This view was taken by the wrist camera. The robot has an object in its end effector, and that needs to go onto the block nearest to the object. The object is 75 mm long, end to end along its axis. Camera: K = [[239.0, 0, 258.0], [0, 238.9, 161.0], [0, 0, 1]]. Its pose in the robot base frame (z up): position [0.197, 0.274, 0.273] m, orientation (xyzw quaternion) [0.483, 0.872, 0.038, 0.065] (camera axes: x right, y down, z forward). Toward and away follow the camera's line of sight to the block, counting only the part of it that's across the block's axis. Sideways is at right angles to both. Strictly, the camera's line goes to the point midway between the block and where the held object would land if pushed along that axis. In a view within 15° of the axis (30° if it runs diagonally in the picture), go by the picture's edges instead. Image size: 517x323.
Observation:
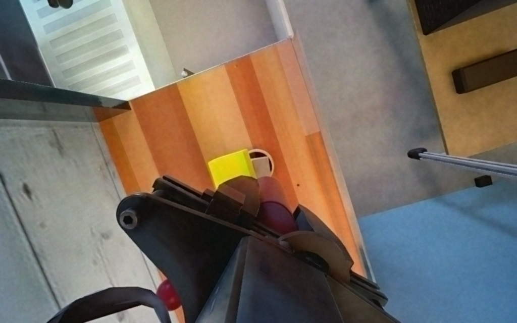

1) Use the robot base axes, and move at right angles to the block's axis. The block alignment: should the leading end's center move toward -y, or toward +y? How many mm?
18.3 mm -y
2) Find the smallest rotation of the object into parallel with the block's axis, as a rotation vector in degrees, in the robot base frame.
[3, 2, 0]
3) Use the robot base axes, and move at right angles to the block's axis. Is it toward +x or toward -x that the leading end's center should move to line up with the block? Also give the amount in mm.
13.1 mm +x
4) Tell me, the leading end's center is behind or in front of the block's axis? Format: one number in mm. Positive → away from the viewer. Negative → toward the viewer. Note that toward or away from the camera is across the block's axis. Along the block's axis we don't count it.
-9.6
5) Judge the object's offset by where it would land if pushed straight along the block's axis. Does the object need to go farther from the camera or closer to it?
Farther from the camera, by 9.6 mm.
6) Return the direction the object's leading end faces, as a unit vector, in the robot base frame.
[0.03, -0.05, -1.00]
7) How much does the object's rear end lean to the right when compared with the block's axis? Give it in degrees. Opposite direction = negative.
+3
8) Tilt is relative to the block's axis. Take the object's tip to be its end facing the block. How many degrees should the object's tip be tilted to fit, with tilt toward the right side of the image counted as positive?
3°
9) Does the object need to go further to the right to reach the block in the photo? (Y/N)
N
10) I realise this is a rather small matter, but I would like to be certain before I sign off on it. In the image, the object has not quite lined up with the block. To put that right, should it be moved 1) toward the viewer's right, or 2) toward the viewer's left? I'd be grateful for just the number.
2
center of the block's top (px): (237, 194)
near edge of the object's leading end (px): (272, 177)
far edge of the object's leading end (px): (259, 209)
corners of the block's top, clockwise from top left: (206, 162), (242, 151), (266, 225), (231, 234)
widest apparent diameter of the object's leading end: 36 px
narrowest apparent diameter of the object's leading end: 35 px
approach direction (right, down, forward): [0.08, -0.13, 0.99]
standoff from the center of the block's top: 2.9 mm
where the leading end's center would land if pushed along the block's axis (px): (266, 192)
